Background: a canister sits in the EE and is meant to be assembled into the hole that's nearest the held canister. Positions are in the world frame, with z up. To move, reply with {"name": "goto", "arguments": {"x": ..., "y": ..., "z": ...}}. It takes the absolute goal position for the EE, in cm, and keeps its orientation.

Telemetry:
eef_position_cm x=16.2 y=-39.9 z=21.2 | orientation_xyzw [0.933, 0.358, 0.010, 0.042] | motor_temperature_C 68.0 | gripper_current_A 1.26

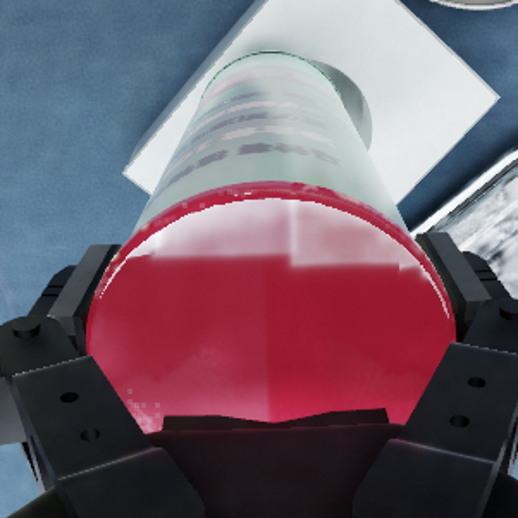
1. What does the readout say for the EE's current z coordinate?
21.2
